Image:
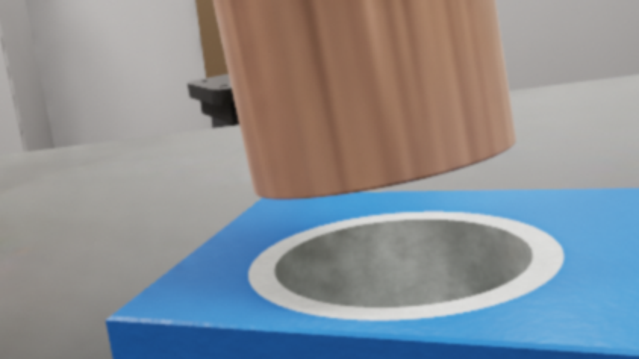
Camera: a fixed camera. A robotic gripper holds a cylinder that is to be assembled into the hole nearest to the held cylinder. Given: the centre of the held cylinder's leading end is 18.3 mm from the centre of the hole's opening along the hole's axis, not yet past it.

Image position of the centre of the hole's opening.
(398, 258)
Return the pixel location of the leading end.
(380, 166)
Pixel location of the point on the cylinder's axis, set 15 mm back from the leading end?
(364, 79)
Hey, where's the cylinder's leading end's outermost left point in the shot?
(255, 190)
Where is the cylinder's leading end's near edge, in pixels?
(379, 189)
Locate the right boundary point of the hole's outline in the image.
(531, 248)
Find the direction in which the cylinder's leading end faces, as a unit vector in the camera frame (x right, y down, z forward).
[0.23, 0.95, 0.22]
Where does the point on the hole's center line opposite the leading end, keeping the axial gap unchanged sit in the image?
(391, 159)
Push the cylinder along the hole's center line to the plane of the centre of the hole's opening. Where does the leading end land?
(387, 266)
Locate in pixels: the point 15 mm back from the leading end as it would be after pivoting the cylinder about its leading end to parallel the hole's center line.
(373, 78)
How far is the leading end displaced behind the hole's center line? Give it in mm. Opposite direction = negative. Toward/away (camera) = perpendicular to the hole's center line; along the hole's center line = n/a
-3.6
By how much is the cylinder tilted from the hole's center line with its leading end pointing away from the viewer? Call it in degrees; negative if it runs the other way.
-6
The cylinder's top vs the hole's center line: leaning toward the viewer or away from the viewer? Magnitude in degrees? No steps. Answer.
6° away
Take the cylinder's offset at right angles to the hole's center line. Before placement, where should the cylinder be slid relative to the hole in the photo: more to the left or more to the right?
It should be slid more to the right.
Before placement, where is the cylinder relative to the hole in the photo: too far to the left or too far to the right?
It's too far to the left.
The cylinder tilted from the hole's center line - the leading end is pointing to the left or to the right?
Right
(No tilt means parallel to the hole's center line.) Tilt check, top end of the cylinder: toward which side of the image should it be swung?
Right
